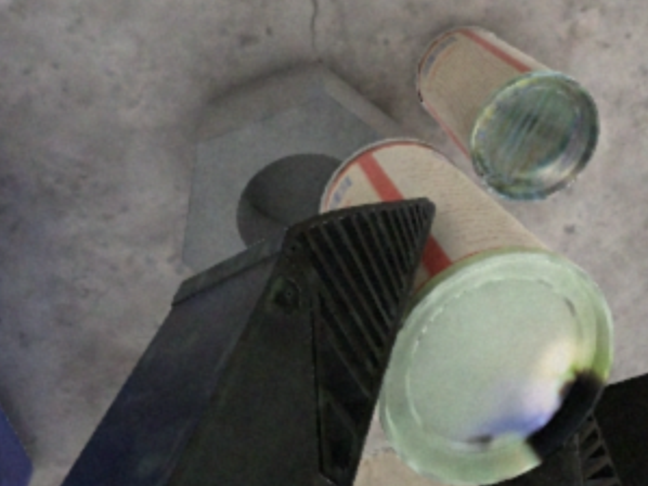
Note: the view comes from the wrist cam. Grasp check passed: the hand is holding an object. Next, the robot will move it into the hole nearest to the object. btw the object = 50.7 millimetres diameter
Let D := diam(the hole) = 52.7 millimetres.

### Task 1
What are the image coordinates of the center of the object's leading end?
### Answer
[395, 211]
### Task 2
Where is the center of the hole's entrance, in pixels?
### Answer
[306, 214]
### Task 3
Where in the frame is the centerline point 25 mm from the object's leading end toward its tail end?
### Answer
[416, 242]
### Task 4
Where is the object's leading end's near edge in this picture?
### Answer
[378, 140]
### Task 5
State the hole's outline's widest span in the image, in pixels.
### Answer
136
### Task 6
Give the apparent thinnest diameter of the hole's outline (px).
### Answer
116
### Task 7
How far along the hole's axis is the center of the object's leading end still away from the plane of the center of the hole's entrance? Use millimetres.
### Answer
44.0 mm
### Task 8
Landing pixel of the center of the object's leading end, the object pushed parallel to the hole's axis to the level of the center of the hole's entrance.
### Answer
[374, 159]
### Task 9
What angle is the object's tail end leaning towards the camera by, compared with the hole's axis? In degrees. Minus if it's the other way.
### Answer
6
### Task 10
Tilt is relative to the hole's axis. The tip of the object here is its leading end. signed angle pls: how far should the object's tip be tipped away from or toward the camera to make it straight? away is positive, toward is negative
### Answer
-6°
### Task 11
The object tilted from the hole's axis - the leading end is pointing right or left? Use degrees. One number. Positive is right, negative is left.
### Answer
-4
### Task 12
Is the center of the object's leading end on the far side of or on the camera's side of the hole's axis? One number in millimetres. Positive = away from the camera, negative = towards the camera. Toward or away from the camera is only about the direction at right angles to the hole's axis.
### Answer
-15.3
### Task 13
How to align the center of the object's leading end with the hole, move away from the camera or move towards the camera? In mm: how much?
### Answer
15.3 mm away
